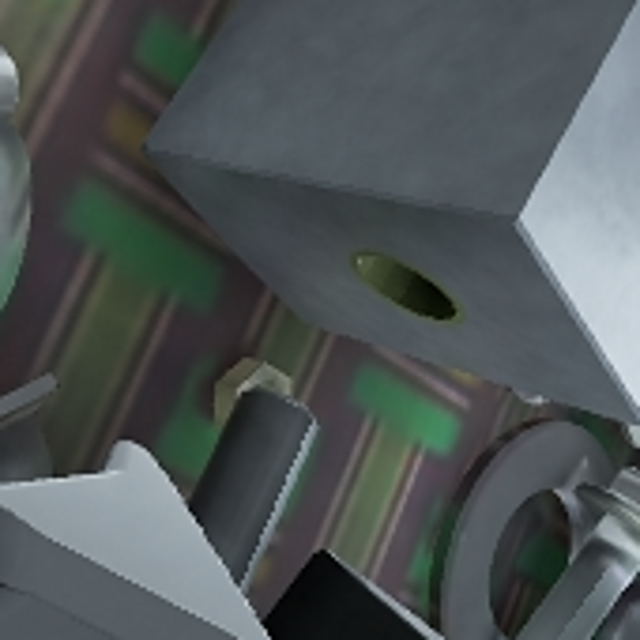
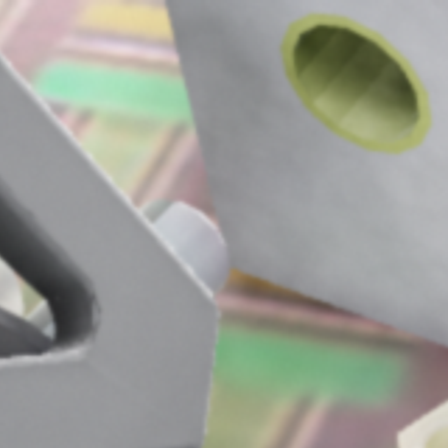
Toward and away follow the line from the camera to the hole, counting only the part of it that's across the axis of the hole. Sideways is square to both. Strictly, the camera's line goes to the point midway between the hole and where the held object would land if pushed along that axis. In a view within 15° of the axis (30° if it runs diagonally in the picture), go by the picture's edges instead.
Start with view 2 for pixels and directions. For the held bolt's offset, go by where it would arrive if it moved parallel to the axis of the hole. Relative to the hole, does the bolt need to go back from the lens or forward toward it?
Forward toward the lens, 5.9 mm.

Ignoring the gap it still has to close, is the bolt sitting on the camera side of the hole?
No

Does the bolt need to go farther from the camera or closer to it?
Closer to the camera, by 5.9 mm.

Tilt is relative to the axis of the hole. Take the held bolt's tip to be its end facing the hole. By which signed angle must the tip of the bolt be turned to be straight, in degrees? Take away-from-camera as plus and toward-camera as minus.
-6°

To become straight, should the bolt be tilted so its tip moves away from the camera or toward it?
It should be tilted so its tip moves toward the camera.

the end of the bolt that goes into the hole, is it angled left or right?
right

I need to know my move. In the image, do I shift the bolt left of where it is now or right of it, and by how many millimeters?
Right of it, 2.5 mm

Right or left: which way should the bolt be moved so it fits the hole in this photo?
right
